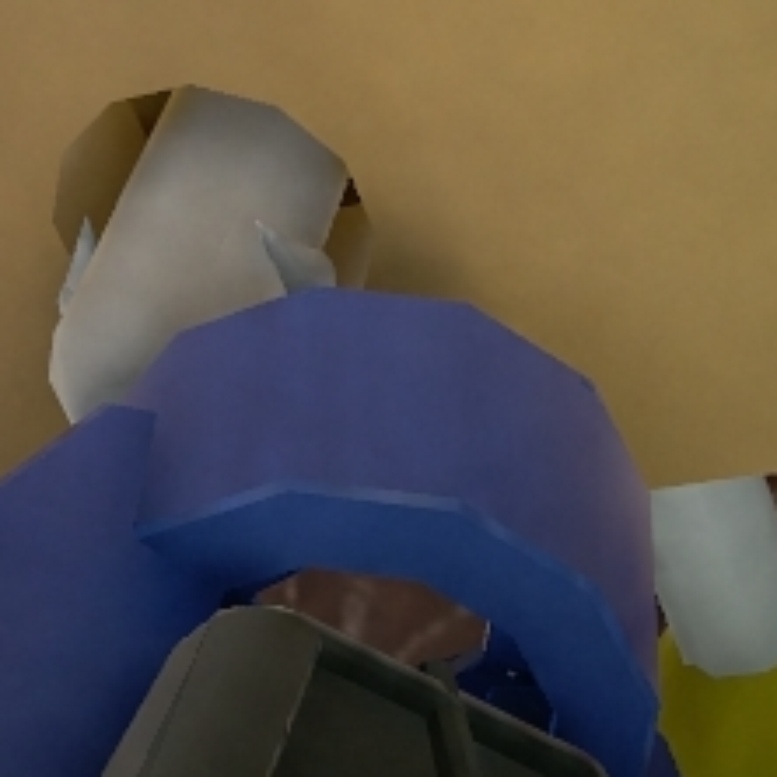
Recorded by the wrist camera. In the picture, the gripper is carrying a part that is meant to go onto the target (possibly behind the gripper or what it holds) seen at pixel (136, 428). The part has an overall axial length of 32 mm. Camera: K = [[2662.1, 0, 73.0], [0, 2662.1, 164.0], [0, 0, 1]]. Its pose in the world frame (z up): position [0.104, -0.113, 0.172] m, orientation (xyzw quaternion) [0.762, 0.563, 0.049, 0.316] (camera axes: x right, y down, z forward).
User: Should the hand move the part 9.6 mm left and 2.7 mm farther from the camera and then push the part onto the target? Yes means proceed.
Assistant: No. Swing the part's tail end 7 degrees left and 4 degrees farther from the camera, pivoting on its leading end. Then make that move, and push it straight on.
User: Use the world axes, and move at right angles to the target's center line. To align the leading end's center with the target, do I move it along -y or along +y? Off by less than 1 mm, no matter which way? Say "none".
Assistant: -y
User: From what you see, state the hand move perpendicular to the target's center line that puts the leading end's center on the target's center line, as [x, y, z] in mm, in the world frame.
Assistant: [-3.3, -9.4, 0.0]
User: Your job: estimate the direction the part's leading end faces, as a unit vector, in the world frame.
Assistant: [-0.01, -0.14, -0.99]
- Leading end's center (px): x=365, y=509
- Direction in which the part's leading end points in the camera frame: [0.15, -0.52, 0.84]
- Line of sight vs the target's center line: 42 degrees
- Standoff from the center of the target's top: 2.8 mm
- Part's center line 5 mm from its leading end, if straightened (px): x=339, y=595
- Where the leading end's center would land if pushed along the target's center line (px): x=379, y=464
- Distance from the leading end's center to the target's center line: 10.0 mm
